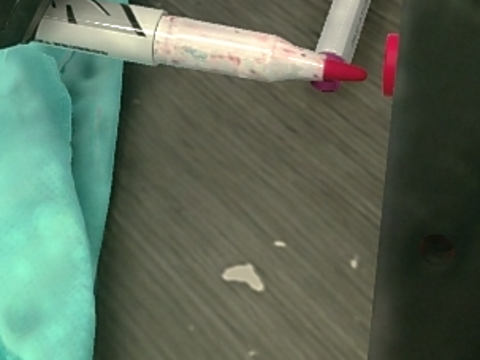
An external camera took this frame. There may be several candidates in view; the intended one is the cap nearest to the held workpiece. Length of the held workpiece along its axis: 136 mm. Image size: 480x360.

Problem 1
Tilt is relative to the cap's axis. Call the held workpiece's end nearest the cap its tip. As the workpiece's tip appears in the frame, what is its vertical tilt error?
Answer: Tip tilted down
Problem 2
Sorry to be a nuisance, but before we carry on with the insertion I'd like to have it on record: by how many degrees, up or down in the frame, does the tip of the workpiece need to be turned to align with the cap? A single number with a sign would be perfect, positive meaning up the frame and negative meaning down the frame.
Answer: +5°
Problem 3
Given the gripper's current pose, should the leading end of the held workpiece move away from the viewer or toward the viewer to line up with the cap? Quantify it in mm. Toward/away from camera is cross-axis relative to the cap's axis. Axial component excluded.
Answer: Can't tell exactly from this view: probably between 2 mm toward and 23 mm away. I'd look again from closer, or from another side.
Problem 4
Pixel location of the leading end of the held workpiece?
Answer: (367, 76)
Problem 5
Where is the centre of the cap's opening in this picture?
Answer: (385, 65)
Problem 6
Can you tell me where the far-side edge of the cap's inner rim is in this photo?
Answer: (386, 65)
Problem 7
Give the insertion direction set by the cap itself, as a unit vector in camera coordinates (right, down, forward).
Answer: [0.94, 0.09, -0.32]
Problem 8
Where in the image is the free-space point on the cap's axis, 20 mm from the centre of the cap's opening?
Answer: (268, 55)
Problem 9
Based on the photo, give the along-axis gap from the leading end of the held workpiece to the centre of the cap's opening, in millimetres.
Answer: 3
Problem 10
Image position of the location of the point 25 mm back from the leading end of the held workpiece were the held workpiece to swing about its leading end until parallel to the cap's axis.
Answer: (220, 62)
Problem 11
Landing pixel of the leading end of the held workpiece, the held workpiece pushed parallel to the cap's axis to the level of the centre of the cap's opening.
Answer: (383, 77)
